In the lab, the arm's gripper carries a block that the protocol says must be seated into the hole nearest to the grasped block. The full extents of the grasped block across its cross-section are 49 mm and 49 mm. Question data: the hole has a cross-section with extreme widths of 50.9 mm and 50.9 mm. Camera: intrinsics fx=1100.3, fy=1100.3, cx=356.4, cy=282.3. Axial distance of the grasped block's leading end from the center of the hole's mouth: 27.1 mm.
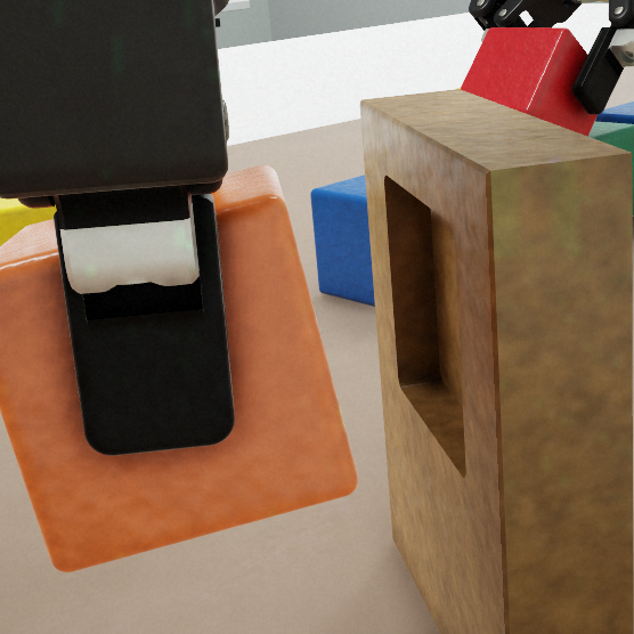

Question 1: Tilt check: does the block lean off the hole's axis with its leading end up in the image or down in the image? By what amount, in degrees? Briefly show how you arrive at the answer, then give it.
Leading end at (314, 312)
30 mm back along its center line: (143, 357)
If it were straight, that would be at (137, 338)
The difference has a component of 20.4 px down in the image
At about 5.96 px/mm, that's 20.4 / 5.96 = 3.4 mm
Its rear end leans asin(3.4 / 30) = 7° that way, so its leading end points up in the image
So: up, 7°
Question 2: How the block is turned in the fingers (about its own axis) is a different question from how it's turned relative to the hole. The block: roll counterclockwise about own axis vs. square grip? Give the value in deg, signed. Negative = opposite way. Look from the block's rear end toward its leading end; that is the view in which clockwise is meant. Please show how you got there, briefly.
Across its leading end, its midline runs from (278, 175) to (348, 441)
Square in the fingers, that would run from (278, 177) to (347, 436)
So it's rolled about 5° counterclockwise
So: 5
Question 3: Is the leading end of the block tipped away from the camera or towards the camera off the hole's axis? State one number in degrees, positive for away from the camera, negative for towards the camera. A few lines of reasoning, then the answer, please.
If it were straight, the block would be seen about 82° from end-on
It's seen about 90° from end-on
Its rear end leans 90 - 82 = 8° away from the camera, so its leading end points towards the camera
So: -8
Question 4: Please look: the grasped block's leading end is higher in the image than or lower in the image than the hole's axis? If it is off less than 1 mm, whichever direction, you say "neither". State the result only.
higher
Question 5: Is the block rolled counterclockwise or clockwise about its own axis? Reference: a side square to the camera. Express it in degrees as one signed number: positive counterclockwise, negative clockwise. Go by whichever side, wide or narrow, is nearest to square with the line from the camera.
-14
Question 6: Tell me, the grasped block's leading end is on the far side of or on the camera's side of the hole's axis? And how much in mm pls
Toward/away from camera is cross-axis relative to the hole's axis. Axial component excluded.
camera's side, 34.1 mm
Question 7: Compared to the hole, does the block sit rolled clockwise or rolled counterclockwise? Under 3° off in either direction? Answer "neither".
counterclockwise
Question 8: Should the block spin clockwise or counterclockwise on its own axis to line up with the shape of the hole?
clockwise
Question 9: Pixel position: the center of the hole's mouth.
(422, 316)
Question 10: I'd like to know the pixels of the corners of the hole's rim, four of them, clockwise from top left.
(383, 172), (453, 225), (466, 482), (398, 385)
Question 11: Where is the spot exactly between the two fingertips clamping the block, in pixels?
(166, 391)
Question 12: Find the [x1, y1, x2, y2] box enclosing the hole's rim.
[383, 172, 466, 482]
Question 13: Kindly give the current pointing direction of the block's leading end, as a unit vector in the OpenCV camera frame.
[0.97, -0.26, 0.05]
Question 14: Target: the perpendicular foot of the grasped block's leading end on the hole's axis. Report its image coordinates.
(292, 336)
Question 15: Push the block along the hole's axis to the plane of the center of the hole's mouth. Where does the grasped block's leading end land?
(465, 290)
